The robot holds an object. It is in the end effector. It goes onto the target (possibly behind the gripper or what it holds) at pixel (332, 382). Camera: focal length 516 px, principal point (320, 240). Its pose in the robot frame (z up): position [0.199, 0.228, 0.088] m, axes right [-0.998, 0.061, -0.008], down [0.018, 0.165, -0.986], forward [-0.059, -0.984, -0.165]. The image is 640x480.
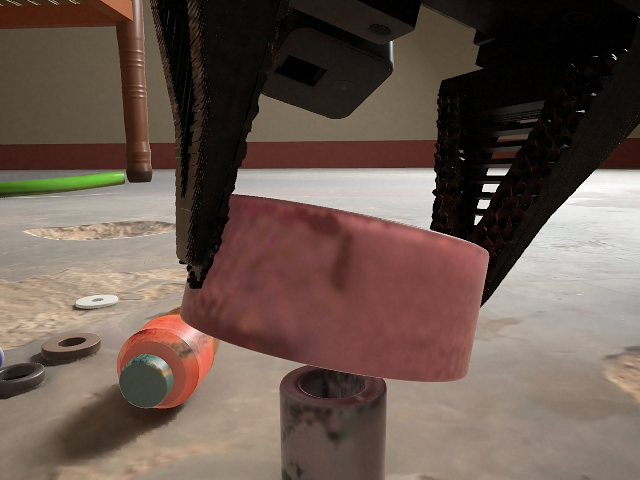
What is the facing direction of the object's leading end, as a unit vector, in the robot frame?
[0.22, 0.20, -0.96]
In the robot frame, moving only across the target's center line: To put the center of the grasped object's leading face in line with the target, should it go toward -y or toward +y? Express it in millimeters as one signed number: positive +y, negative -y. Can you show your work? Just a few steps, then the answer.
Move to the right ≈ 2.6 mm, along [-1.00, 0.07, 0.00]
Move further from the camera ≈ 4.0 mm, along [-0.07, -1.00, 0.00]
y: 2.6 × 0.07 + 4.0 × -1.0 = -3.8 mm
So: -3.8
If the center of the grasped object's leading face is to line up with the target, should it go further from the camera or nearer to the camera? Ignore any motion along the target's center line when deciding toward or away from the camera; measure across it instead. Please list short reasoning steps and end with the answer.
Leading end at (322, 341), target at (332, 382)
Gap along the axis ≈ 12.6 mm
Pushed straight on, it lands at (322, 388)
Its miss has a component of 6.9 px nearer to the camera
Scale that way ≈ 1.74 px/mm
Offset = 6.9 / 1.74 = 4.0 mm
So: further
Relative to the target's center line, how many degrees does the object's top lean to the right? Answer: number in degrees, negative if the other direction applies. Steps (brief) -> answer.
Leading end at (322, 341)
20 mm back along its center line: (338, 261)
If it were straight, that would be at (321, 261)
The difference has a component of 16.6 px to the right
At about 4.08 px/mm, that's 16.6 / 4.08 = 4.1 mm
Its top leans asin(4.1 / 20) = 12° that way, so its leading end points to the left
So: 12
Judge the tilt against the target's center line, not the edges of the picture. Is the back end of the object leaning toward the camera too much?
No
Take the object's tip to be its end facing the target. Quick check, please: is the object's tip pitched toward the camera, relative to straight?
Yes
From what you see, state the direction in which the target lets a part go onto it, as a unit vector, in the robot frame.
[0.00, 0.00, -1.00]
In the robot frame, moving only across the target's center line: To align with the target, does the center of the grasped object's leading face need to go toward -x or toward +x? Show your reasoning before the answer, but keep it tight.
Move to the right ≈ 2.6 mm, along [-1.00, 0.07, 0.00]
Move further from the camera ≈ 4.0 mm, along [-0.07, -1.00, 0.00]
x: 2.6 × -1.0 + 4.0 × -0.07 = -2.9 mm
So: -x
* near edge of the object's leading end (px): (328, 370)
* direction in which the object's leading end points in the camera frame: [-0.20, 0.98, -0.05]
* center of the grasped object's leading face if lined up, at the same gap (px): (332, 335)
